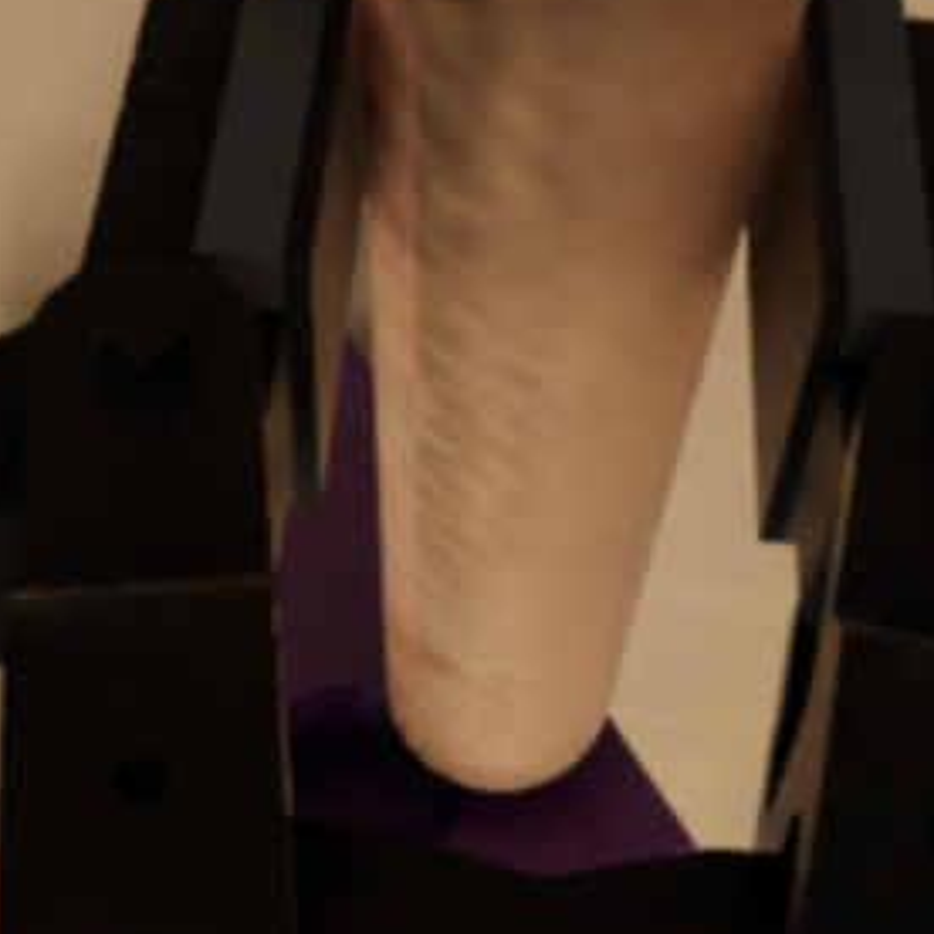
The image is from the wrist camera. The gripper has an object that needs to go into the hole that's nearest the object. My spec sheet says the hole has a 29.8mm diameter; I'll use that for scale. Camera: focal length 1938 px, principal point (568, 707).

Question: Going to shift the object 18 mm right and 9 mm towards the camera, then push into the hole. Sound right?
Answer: No. That move goes the wrong way. Tilt the object's tail end 19.3 deg away from the camera, pivoting on its leading end. Move the object 18 mm left and 9 mm towards the camera. Then slide it straight in.
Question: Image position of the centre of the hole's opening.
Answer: (354, 775)
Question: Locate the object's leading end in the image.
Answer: (498, 687)
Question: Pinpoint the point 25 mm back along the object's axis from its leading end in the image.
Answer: (507, 613)
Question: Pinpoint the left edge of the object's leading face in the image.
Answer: (386, 681)
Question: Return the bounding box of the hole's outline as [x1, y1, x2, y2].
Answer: [235, 684, 471, 872]
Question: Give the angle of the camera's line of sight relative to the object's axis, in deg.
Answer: 20.1
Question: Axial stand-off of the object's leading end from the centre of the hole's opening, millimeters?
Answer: 8 mm
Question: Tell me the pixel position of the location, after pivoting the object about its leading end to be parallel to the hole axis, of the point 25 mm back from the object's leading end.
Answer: (512, 553)
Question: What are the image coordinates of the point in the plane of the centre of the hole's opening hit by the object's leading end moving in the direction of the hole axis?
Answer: (494, 725)
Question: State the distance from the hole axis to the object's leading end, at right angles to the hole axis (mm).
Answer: 20
